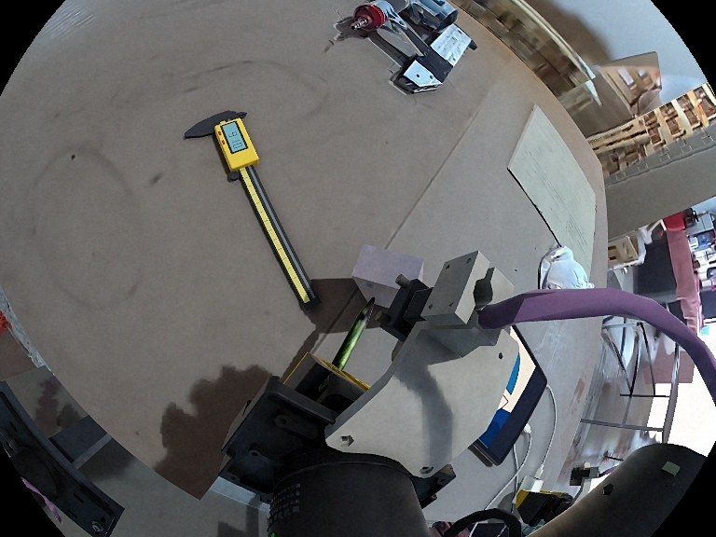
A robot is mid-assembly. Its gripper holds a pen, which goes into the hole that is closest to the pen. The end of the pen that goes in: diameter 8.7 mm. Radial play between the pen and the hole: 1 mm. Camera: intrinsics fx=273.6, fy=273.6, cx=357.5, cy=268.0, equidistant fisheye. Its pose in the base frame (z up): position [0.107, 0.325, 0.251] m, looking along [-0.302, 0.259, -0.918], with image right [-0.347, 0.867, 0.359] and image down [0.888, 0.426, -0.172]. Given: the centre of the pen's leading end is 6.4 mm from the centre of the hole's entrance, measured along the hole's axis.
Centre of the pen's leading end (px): [374, 296]
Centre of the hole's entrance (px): [368, 285]
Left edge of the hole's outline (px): [362, 282]
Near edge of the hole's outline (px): [369, 283]
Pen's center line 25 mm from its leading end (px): [360, 324]
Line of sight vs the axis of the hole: 74.9°
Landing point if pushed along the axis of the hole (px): [376, 289]
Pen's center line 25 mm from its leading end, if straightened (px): [363, 326]
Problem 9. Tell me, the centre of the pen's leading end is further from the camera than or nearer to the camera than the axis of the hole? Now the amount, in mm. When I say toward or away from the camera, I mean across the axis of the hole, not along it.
Hard to tell from this view: probably between 4 mm nearer and 9 mm further. I'd look again from closer, or from another side.
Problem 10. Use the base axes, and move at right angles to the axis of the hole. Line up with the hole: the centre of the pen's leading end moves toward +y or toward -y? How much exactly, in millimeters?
8 mm -y
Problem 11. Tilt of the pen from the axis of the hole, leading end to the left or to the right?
Right
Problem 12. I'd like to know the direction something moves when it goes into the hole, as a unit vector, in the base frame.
[-1.00, 0.00, 0.00]
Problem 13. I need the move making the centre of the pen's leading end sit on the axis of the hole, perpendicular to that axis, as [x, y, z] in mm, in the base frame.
[0.0, -7.9, 0.8]
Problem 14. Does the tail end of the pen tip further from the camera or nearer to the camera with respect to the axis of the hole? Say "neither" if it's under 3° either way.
Nearer
